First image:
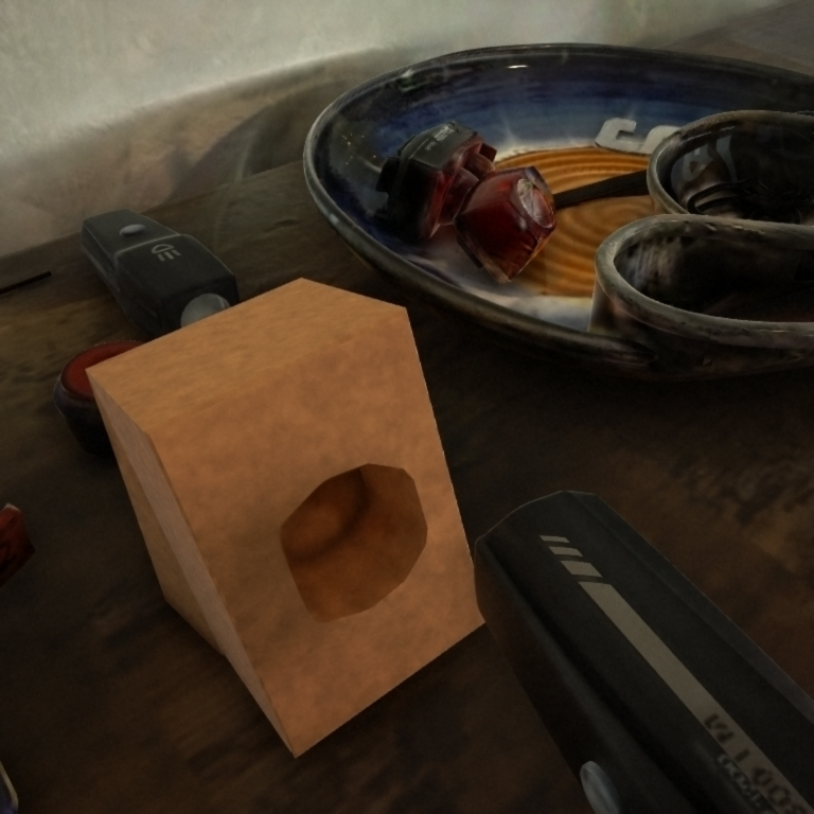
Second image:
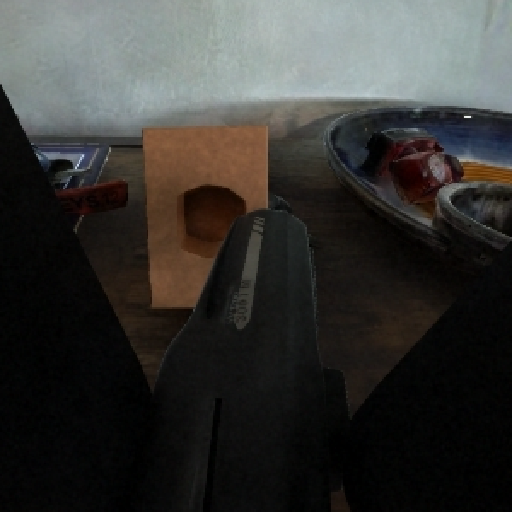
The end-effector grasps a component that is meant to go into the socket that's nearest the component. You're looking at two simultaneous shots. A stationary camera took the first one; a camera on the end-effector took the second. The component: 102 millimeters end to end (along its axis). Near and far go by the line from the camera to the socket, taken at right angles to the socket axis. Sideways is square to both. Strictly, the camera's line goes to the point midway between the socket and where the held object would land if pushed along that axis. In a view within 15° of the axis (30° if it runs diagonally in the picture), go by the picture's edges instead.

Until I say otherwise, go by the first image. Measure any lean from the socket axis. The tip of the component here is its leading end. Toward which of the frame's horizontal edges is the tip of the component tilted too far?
Toward the top edge

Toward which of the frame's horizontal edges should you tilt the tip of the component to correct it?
Toward the bottom edge

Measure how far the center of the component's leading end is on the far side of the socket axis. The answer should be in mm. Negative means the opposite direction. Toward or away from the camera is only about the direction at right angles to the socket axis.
+12.5

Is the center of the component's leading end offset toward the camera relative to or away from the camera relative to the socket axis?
away

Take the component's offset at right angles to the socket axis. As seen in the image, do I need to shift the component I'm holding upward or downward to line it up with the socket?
downward

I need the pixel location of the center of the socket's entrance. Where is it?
(355, 542)

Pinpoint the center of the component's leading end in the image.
(527, 545)

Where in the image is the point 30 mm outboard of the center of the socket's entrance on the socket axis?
(448, 618)

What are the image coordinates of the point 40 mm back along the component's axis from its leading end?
(687, 742)

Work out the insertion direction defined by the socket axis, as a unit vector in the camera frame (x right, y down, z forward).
[-0.54, -0.26, 0.80]

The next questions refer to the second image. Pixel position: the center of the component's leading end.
(267, 240)

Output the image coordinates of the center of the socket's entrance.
(210, 221)

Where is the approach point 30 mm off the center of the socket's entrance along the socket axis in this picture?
(206, 240)

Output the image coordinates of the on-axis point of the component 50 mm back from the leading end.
(254, 351)

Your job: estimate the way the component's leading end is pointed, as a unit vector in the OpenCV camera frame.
[0.16, -0.46, 0.87]

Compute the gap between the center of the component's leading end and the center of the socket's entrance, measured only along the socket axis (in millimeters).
24.6 mm

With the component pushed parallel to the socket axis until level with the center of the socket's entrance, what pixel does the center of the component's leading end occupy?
(261, 225)

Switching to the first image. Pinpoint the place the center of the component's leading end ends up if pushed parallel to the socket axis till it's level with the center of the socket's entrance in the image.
(445, 496)

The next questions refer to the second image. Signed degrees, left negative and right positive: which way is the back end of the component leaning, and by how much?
-9°
